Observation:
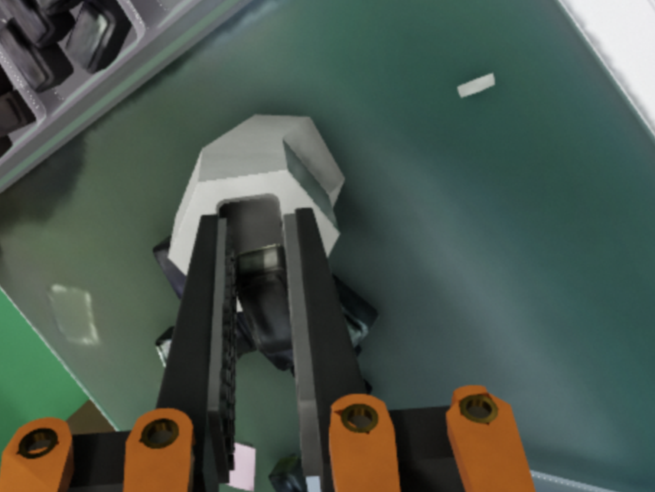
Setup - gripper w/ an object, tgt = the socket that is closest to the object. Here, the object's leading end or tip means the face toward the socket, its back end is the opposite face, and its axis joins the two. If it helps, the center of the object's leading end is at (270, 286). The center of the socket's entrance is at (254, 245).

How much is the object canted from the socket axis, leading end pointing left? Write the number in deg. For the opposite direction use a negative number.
-1
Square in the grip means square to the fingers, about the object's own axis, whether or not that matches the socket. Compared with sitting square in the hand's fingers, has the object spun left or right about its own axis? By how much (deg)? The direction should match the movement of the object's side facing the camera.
12 degrees left
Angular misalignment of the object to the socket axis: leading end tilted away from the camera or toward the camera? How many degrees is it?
7 degrees toward
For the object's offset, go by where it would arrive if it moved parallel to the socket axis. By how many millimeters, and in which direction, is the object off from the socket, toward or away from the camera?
4.2 mm away from the camera
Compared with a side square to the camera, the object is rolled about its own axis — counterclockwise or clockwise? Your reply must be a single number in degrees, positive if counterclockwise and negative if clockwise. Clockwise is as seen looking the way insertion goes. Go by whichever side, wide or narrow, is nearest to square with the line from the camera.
13
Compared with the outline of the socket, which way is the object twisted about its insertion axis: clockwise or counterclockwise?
It's twisted counterclockwise.
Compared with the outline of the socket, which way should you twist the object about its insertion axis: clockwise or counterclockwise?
Twist it clockwise.
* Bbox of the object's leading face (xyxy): [230, 241, 308, 328]
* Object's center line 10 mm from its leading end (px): (272, 310)
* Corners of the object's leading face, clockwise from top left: (230, 254), (283, 241), (308, 317), (259, 328)
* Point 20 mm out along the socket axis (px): (255, 280)
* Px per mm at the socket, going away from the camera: 3.0
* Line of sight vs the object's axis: 38 degrees
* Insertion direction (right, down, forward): [-0.07, -0.42, 0.91]
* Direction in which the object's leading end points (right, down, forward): [-0.06, -0.52, 0.85]
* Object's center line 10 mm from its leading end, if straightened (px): (272, 306)
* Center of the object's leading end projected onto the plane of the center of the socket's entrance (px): (268, 257)
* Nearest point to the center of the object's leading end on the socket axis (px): (255, 274)
